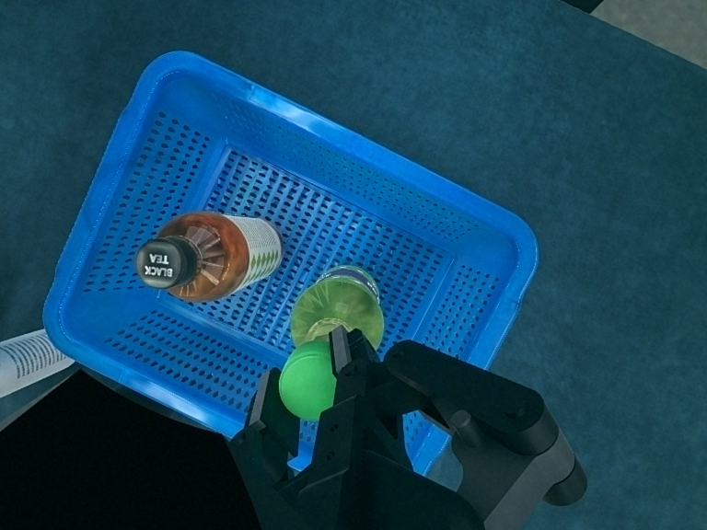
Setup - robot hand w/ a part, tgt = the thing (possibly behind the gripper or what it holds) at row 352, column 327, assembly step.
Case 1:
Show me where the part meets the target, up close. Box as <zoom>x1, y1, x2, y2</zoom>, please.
<zoom>230, 270, 370, 410</zoom>
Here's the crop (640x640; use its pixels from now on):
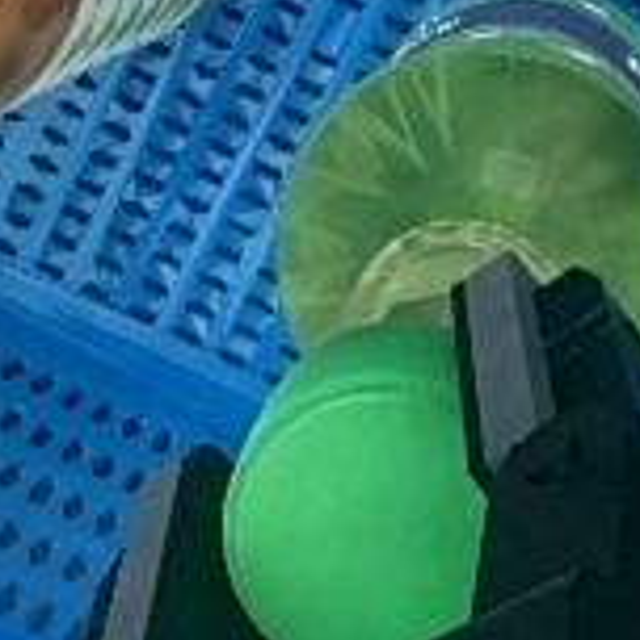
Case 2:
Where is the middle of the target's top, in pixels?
(445, 378)
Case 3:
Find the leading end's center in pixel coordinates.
(406, 468)
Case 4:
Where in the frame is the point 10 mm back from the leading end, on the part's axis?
(392, 505)
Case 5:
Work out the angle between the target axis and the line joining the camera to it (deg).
19
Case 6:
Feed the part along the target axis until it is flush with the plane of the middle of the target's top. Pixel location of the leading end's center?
(447, 355)
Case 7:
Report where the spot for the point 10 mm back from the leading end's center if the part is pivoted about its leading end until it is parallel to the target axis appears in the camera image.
(393, 506)
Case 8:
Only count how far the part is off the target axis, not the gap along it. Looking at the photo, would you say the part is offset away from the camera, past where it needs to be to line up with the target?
No
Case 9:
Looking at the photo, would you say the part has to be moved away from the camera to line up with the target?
Yes
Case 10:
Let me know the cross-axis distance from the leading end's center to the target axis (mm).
2.8
